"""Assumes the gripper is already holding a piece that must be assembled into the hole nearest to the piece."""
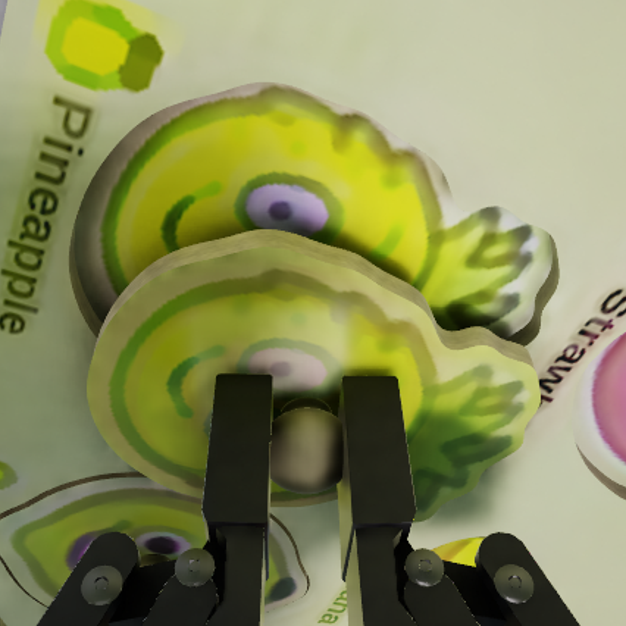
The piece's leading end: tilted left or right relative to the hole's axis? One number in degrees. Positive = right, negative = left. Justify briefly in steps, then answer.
Leading end at (315, 393)
10 mm back along its center line: (318, 446)
If it were straight, that would be at (319, 445)
The difference has a component of 1.1 px left
At about 7.33 px/mm, that's 1.1 / 7.33 = 0.2 mm
Its back end leans asin(0.2 / 10) = 1° that way, so its leading end points right
Answer: +1
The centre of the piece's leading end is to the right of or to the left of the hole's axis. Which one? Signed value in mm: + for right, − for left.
-1.1
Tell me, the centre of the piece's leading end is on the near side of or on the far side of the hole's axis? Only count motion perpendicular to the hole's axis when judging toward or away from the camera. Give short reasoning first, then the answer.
Leading end at (315, 393), hole at (316, 293)
Gap along the axis ≈ 2.1 mm
Pushed straight in, it lands at (315, 383)
Its miss has a component of 90.1 px to the far side
Scale that way ≈ 5.36 px/mm
Offset = 90.1 / 5.36 = 16.8 mm
Answer: Far side
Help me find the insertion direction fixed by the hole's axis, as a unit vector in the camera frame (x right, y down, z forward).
[-0.05, -0.64, 0.77]
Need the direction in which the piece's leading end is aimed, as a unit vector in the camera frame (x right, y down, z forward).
[-0.03, -0.65, 0.75]
